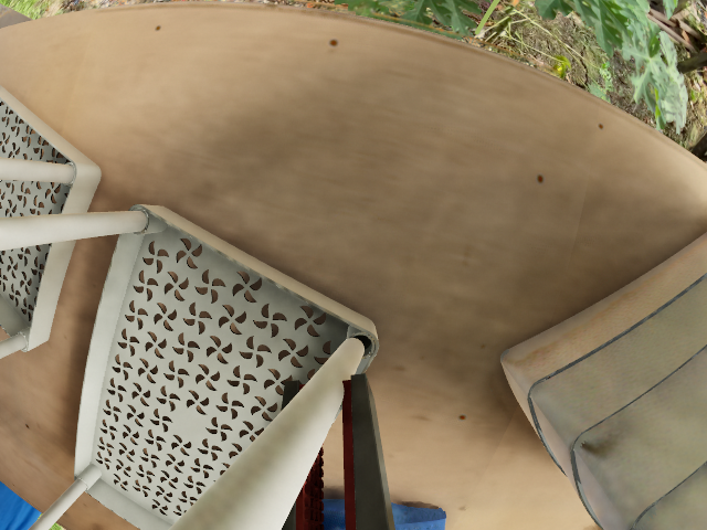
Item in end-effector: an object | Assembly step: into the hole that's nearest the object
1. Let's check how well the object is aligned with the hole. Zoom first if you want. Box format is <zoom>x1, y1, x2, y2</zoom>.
<zoom>280, 290, 400, 410</zoom>
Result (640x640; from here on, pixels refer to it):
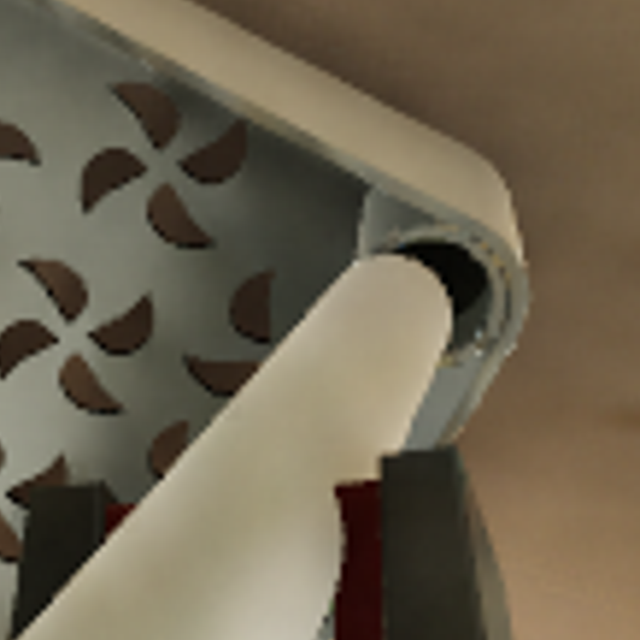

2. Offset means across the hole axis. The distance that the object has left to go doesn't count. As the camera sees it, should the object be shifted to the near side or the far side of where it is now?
the far side

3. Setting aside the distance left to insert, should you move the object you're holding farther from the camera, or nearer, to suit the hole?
Farther

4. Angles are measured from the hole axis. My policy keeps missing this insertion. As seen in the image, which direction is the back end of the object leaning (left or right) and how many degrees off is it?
Left, 5 degrees

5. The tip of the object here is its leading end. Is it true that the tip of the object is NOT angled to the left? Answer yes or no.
yes

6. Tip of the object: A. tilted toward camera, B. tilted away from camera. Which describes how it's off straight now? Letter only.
B

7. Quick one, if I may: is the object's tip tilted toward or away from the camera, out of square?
Away

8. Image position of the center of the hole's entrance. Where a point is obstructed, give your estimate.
[430, 298]

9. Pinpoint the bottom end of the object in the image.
[389, 316]

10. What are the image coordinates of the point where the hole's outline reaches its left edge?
[369, 295]

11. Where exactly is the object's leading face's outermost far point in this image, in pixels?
[384, 377]

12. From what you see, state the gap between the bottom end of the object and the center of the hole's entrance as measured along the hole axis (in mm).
10 mm

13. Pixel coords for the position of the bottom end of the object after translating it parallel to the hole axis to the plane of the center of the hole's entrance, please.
[392, 281]

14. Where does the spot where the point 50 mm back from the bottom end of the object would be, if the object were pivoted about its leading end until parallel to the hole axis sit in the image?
[368, 567]
